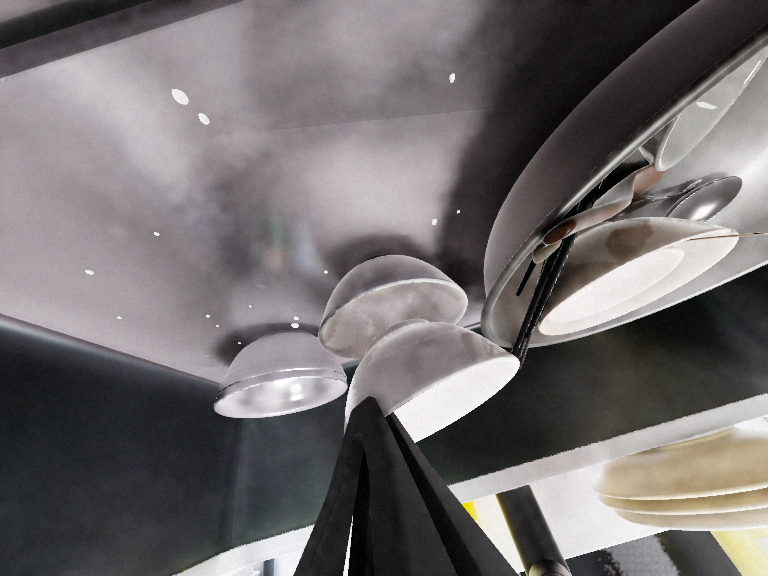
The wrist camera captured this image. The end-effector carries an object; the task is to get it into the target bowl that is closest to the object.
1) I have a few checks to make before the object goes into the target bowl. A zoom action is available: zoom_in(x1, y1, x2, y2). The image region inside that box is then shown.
zoom_in(300, 210, 570, 480)
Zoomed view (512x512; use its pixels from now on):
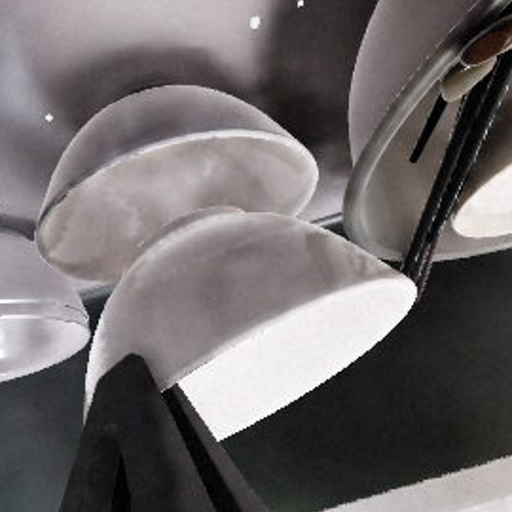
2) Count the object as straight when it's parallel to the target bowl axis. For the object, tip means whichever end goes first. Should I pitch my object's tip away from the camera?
No.
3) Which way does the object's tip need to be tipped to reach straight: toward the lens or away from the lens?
Toward the lens, by 5°.
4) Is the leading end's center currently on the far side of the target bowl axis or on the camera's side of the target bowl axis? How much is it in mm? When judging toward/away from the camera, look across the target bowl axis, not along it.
0.4 mm to the camera's side
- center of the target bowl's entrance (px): (181, 223)
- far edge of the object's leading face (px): (196, 278)
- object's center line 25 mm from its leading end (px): (217, 308)
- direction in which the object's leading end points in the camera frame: [-0.39, -0.67, 0.63]
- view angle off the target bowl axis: 65 deg
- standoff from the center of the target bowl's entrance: 11.8 mm
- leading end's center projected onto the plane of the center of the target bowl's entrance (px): (179, 223)
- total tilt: 12 deg
